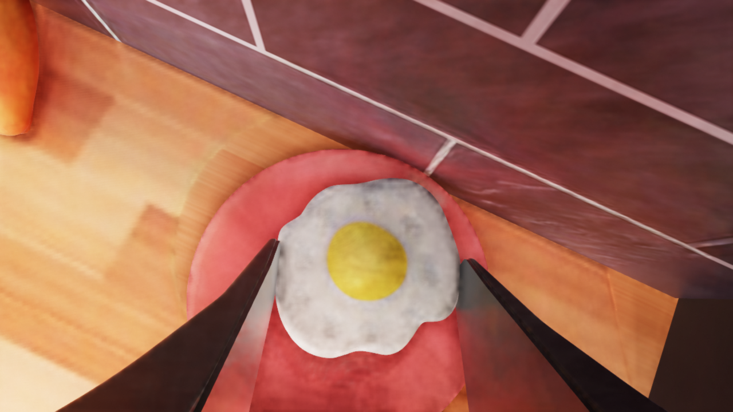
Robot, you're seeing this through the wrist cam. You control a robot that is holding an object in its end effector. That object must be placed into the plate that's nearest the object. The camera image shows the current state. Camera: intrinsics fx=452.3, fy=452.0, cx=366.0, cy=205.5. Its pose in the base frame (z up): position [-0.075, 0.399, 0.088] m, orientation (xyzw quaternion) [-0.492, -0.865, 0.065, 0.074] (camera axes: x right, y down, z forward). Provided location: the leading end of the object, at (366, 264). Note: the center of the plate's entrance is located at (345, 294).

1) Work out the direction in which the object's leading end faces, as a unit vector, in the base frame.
[0.10, 0.00, -1.00]

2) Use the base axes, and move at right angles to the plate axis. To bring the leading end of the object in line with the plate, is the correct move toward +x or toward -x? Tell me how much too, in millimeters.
+x, 10.8 mm

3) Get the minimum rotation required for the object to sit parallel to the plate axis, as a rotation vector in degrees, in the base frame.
[0, 6, 0]

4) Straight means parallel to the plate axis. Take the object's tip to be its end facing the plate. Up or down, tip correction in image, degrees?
Up 5°

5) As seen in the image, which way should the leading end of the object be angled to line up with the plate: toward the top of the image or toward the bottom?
top

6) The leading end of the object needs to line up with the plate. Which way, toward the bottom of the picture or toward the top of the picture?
Down

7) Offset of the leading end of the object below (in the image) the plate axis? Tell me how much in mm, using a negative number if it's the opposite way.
-9.0

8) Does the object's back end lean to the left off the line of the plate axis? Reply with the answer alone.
No

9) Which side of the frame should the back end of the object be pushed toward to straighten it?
Left
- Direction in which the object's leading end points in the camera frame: [-0.11, 0.26, 0.96]
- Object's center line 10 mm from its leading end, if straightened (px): (368, 262)
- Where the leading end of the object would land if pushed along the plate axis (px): (364, 265)
